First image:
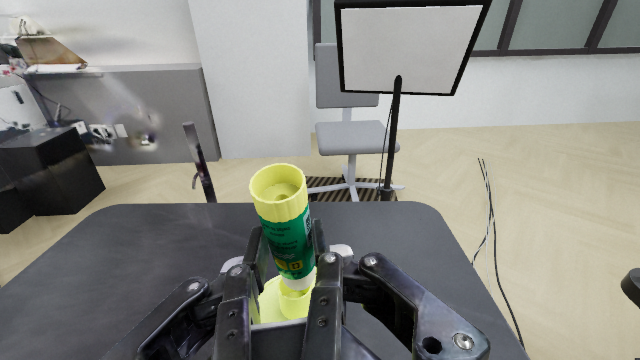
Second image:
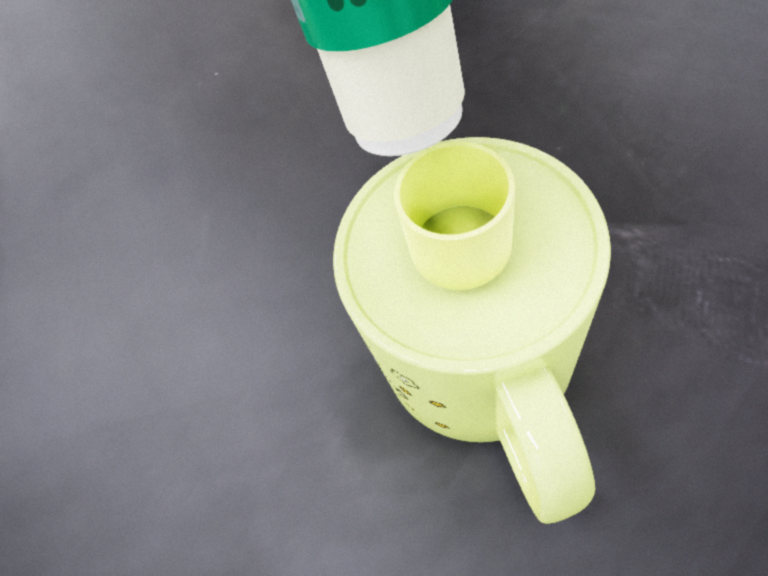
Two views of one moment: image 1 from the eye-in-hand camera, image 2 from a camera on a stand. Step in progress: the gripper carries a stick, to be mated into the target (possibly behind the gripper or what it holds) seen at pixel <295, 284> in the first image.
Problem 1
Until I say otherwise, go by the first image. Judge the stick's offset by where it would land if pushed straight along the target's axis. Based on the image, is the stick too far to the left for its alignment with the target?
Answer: No
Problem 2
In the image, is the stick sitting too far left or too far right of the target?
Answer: Right
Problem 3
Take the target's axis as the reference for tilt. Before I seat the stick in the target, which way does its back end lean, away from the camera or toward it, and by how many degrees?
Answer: Toward the camera, by 14 degrees.
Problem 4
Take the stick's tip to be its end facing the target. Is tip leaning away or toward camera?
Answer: away
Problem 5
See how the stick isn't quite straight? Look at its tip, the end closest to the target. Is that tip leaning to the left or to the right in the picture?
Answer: Right
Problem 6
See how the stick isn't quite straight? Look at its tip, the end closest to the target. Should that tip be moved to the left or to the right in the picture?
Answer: Left
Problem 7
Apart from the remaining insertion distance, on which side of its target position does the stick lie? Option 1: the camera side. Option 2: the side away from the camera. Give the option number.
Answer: 1
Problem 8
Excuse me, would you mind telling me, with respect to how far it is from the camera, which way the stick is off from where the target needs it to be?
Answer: Too near the camera
